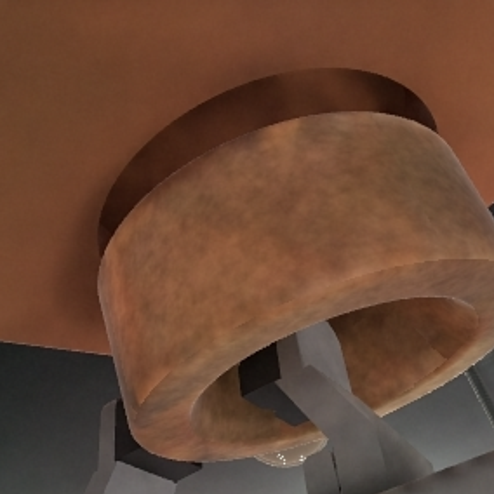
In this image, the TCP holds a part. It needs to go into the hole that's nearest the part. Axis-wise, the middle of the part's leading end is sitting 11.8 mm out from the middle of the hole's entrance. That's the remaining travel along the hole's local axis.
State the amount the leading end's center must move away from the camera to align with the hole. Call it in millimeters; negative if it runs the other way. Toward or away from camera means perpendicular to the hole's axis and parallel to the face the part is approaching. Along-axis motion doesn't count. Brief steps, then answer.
Leading end at (282, 251), hole at (274, 218)
Gap along the axis ≈ 11.8 mm
Pushed straight in, it lands at (264, 210)
Its miss has a component of 11.5 px towards the camera
Scale that way ≈ 2.67 px/mm
Offset = 11.5 / 2.67 = 4.3 mm
=> 4.3

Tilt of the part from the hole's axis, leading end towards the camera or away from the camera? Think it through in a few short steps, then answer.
If it were straight, the part would be seen about 57° from end-on
It's seen about 59° from end-on
Its back end leans 59 - 57 = 2° away from the camera, so its leading end points towards the camera
=> Towards
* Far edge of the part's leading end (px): (311, 320)
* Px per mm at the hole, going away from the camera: 2.6
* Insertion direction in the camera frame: [-0.30, -0.82, 0.48]
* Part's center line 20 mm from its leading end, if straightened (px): (314, 330)
